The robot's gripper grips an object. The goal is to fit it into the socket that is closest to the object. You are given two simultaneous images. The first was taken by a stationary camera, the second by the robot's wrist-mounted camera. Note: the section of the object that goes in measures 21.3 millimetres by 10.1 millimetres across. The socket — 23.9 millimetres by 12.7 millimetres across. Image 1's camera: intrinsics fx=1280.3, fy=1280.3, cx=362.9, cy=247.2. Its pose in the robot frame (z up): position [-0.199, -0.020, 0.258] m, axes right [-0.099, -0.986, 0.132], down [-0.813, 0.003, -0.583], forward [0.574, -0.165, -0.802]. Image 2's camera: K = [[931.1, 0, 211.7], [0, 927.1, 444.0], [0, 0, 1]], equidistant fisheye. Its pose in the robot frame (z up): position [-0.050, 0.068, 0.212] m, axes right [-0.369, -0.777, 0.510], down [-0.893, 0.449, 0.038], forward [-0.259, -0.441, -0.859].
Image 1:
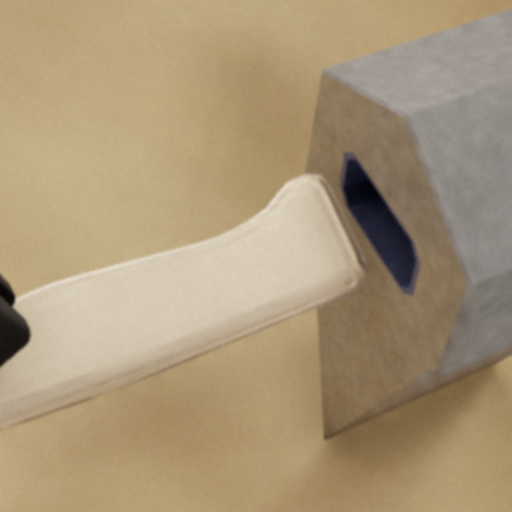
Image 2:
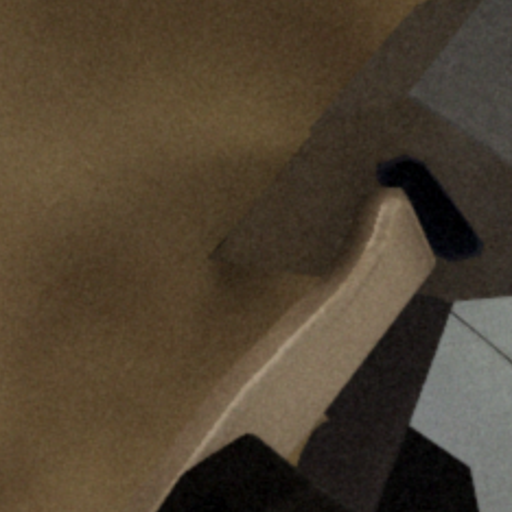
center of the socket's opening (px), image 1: [378, 223]
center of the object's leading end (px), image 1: [345, 228]
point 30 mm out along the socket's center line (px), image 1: [220, 283]
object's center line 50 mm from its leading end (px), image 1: [65, 334]
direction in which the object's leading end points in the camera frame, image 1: [0.89, -0.34, 0.31]
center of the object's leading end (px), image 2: [408, 222]
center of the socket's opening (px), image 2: [429, 210]
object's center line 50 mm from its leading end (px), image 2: [247, 417]
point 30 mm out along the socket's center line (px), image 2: [352, 321]
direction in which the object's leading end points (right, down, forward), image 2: [0.62, -0.75, 0.26]
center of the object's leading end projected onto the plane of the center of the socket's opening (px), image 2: [421, 204]
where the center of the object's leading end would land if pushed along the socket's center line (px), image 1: [372, 218]

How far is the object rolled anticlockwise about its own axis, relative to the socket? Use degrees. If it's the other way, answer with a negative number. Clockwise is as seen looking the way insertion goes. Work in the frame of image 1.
-16.6

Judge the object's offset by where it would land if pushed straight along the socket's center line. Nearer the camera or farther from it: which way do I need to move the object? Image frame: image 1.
Nearer the camera.

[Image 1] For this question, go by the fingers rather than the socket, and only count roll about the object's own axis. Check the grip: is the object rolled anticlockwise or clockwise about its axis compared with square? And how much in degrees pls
clockwise, 15.3°

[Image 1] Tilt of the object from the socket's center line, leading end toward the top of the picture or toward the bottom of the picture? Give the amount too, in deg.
up, 0.1°

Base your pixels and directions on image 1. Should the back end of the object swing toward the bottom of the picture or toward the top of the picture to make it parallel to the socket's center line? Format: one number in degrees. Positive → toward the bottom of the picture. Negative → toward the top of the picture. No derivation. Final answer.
-0.1

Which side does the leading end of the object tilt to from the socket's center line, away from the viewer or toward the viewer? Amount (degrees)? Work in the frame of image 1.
toward, 4.2°
